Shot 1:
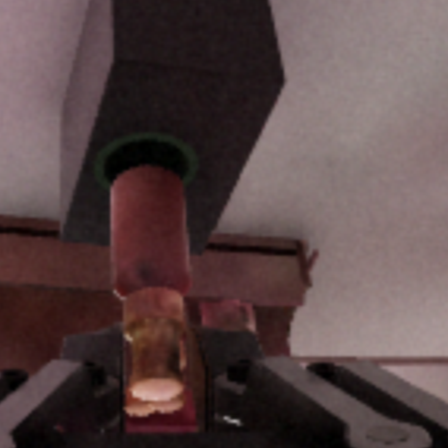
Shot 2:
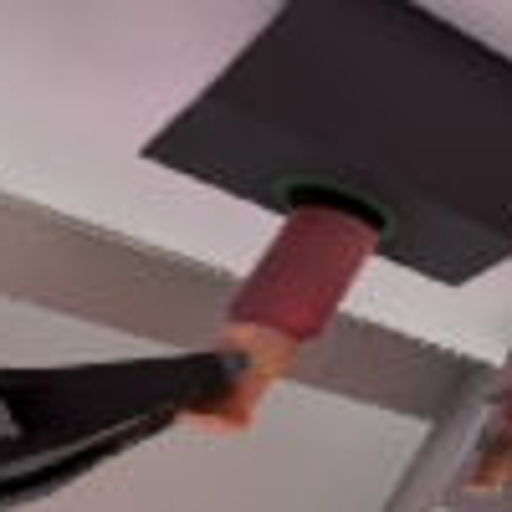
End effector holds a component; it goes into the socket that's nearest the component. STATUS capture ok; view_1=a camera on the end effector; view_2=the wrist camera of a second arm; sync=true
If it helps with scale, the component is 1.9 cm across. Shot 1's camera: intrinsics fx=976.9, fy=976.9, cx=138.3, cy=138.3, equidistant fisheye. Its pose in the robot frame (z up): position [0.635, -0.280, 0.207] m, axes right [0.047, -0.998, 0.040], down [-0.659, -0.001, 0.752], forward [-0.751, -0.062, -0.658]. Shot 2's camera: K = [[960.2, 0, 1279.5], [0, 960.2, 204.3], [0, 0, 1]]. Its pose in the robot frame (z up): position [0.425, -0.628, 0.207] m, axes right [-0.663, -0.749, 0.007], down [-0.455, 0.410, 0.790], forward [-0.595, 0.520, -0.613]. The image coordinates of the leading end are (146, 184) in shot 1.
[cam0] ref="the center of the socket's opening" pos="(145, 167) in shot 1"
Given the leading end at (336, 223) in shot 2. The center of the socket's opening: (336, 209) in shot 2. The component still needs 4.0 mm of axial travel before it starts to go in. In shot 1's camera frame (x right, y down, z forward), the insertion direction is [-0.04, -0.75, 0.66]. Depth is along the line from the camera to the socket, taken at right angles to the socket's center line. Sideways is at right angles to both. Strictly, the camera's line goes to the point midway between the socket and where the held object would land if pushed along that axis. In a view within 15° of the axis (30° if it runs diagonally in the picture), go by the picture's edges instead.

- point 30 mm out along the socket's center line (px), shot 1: (151, 263)
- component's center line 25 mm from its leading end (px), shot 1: (151, 267)
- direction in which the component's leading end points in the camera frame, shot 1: [-0.04, -0.78, 0.62]
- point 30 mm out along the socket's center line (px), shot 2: (265, 302)
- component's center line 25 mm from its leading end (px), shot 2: (284, 303)
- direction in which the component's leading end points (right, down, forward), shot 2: [-0.04, -0.81, 0.59]
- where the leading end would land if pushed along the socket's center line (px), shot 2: (345, 212)
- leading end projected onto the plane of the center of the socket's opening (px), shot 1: (146, 172)
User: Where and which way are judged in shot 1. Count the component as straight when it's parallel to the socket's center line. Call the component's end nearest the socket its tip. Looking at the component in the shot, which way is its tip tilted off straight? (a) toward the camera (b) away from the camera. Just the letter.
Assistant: a
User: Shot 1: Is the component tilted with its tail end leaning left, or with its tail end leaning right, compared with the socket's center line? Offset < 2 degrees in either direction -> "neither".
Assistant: neither
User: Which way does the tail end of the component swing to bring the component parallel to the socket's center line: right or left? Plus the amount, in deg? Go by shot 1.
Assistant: 0 degrees
